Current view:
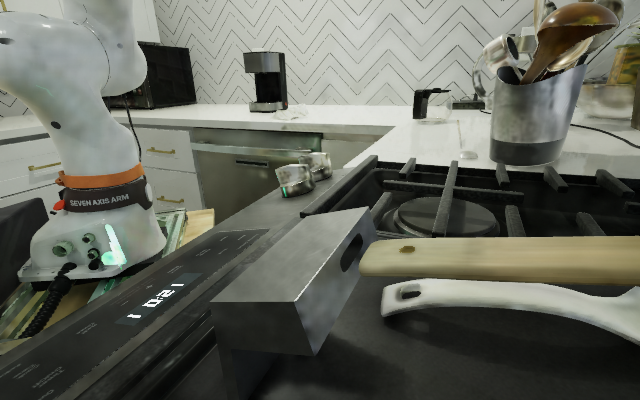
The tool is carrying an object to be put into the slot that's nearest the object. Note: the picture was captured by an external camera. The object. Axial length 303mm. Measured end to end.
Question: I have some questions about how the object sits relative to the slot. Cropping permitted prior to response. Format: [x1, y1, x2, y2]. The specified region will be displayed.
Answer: [270, 30, 640, 400]
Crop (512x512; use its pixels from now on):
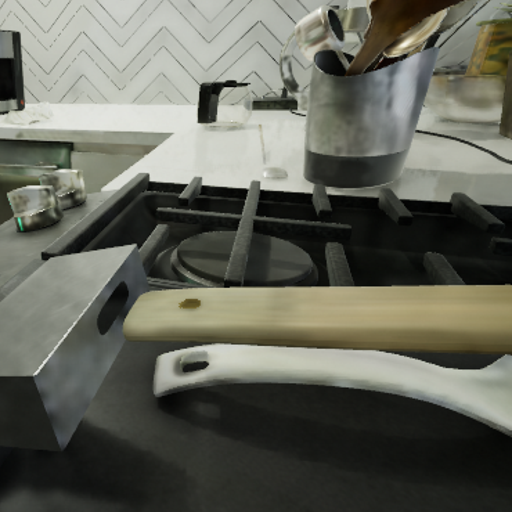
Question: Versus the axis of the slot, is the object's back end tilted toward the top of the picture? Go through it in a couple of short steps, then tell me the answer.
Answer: Leading end at (133, 314)
50 mm back along its center line: (317, 313)
If it were straight, that would be at (315, 300)
The difference has a component of 12.8 px toward the bottom of the picture
At about 4.01 px/mm, that's 12.8 / 4.01 = 3.2 mm
Its back end leans asin(3.2 / 50) = 4° that way, so its leading end points toward the top of the picture
Answer: no
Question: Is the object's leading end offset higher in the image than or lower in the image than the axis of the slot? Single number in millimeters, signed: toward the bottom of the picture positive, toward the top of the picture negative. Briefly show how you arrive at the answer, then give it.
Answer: Leading end at (133, 314), slot at (113, 305)
Gap along the axis ≈ 7.0 mm
Pushed straight in, it lands at (113, 316)
Its miss has a component of 10.3 px toward the bottom of the picture
Scale that way ≈ 3.17 px/mm
Offset = 10.3 / 3.17 = 3.2 mm
Answer: 3.2
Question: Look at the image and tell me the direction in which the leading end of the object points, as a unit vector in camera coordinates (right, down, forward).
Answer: [-0.87, 0.09, 0.49]
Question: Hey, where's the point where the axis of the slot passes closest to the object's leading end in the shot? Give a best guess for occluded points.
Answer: (134, 304)
